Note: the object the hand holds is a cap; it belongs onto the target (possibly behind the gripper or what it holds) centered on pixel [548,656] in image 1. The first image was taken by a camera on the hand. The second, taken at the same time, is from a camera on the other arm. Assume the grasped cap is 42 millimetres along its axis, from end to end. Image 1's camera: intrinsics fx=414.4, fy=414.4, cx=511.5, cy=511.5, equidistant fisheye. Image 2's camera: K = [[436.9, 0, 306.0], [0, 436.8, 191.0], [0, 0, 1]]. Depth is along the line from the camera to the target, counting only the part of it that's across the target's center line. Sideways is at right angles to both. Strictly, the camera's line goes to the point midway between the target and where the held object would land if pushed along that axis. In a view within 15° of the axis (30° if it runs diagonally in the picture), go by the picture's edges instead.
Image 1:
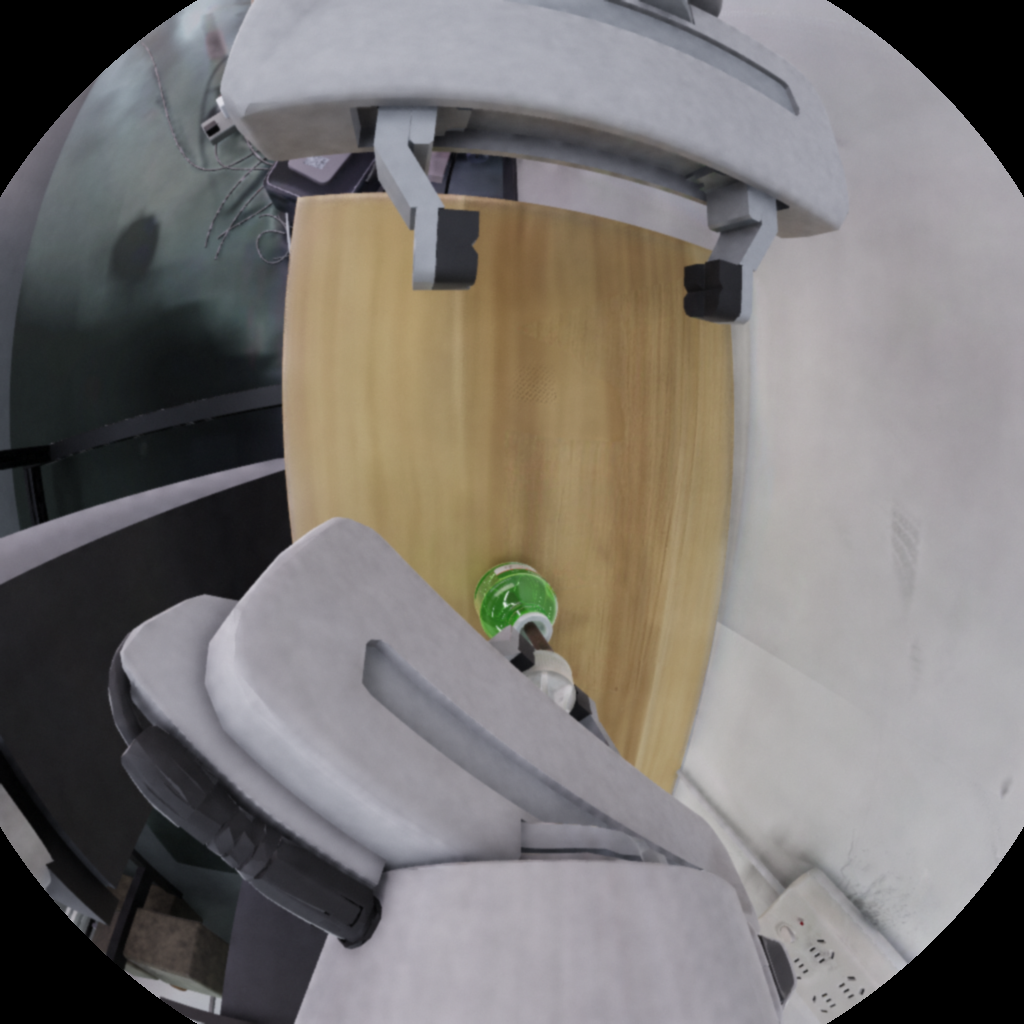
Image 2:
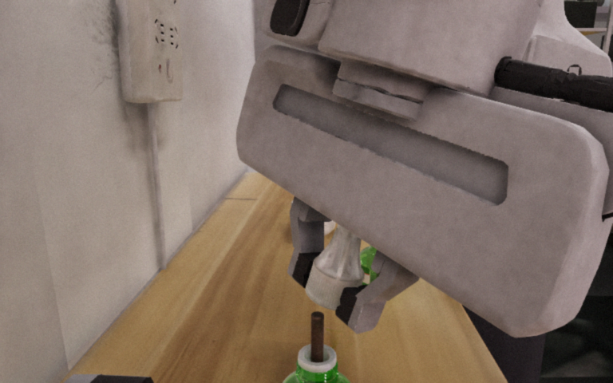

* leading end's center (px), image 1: [539, 677]
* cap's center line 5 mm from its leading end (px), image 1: [539, 683]
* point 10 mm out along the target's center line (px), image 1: [555, 668]
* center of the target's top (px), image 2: [317, 314]
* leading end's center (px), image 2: [331, 295]
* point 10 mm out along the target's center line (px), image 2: [317, 297]
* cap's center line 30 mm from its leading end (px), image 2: [345, 245]
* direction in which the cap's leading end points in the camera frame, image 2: [-0.23, 0.93, 0.30]
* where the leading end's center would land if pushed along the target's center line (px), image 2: [330, 310]
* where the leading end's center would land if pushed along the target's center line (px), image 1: [533, 667]

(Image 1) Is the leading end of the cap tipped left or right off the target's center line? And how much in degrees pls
right, 10°

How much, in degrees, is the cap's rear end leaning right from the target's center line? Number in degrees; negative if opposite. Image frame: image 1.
-10

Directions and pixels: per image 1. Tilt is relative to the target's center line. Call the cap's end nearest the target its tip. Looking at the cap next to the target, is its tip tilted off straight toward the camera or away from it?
Its tip is tilted off away from the camera.

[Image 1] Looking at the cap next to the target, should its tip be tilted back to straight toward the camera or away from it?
Its tip should be tilted back toward the camera.

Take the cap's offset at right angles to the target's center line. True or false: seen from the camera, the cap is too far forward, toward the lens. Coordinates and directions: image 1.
False

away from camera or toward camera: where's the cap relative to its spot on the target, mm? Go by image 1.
away from camera, 1 mm
